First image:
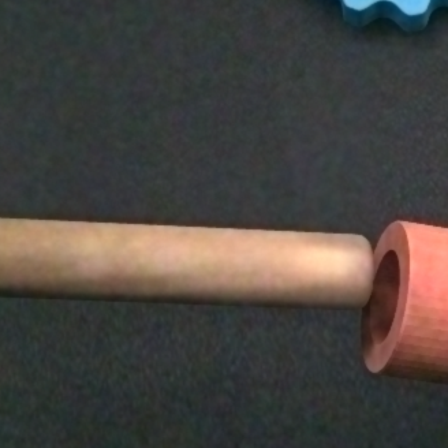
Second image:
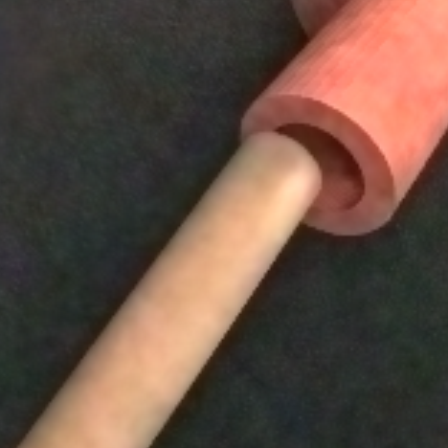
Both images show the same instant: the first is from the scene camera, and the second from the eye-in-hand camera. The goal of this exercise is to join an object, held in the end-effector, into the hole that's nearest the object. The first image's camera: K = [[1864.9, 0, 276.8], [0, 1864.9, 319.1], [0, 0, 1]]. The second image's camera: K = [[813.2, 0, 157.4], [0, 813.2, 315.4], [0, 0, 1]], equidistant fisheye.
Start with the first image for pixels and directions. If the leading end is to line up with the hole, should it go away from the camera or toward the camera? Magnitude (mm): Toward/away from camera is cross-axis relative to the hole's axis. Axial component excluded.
3 mm toward

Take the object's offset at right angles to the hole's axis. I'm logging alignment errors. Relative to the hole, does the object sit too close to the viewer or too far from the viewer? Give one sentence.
It sits too far from the viewer.

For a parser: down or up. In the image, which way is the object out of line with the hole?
up

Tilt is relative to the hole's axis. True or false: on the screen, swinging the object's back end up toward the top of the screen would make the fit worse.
False

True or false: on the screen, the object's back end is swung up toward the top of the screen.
False
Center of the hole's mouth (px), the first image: (384, 297)
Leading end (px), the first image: (367, 272)
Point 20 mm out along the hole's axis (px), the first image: (291, 282)
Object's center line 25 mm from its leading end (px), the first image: (249, 269)
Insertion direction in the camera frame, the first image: [0.96, 0.14, 0.23]
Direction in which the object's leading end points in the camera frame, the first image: [0.98, 0.02, 0.22]
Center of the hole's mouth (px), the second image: (315, 168)
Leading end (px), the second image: (286, 158)
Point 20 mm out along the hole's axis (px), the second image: (258, 241)
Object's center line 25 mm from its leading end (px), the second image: (214, 265)
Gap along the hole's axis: 4 mm
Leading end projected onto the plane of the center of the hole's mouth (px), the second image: (296, 146)
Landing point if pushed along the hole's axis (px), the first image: (384, 275)
